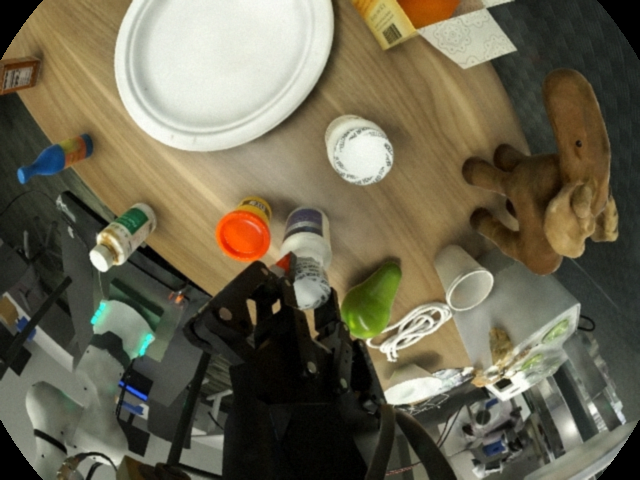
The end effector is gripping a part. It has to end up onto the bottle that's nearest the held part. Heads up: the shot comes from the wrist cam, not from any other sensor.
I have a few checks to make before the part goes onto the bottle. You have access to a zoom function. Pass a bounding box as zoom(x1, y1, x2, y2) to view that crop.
zoom(240, 220, 340, 320)
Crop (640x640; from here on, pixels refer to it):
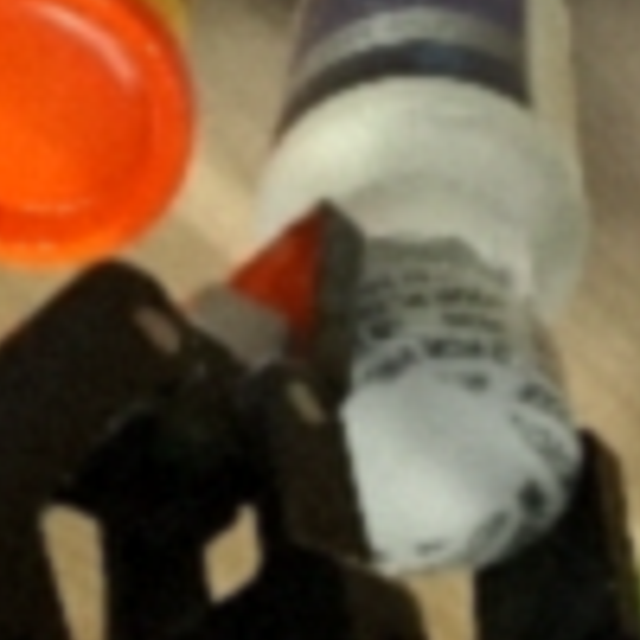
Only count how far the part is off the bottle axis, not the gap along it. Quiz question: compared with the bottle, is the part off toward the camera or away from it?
Away from it
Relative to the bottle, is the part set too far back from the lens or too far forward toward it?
Too far back from the lens, 5.0 mm.
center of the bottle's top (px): (415, 333)
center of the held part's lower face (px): (414, 375)
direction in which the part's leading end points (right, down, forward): [-0.02, -0.51, 0.86]
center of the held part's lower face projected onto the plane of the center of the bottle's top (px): (414, 363)
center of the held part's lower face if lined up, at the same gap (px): (414, 345)
